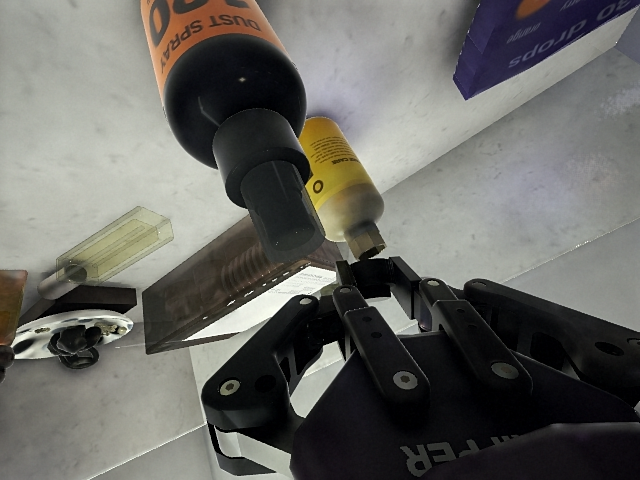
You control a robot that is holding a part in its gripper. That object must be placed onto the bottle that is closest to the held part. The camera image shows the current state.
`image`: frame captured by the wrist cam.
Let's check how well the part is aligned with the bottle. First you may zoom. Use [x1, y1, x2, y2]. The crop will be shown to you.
[320, 240, 420, 340]
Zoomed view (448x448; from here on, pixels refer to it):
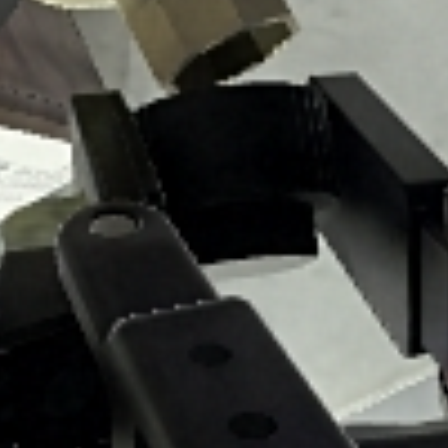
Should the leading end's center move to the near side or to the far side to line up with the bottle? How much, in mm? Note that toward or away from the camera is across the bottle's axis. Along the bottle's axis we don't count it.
7.2 mm to the far side
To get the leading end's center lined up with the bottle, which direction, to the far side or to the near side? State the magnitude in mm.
7.2 mm to the far side
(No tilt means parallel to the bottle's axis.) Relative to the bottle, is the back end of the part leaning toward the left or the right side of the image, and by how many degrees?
Toward the left side, 17.7 degrees
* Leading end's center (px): [218, 112]
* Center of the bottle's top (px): [231, 57]
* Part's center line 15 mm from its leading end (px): [237, 225]
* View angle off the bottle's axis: 73.7 degrees
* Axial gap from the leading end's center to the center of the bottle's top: 8.0 mm
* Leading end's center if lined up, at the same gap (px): [258, 107]
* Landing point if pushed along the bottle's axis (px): [191, 61]
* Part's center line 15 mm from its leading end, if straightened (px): [272, 214]
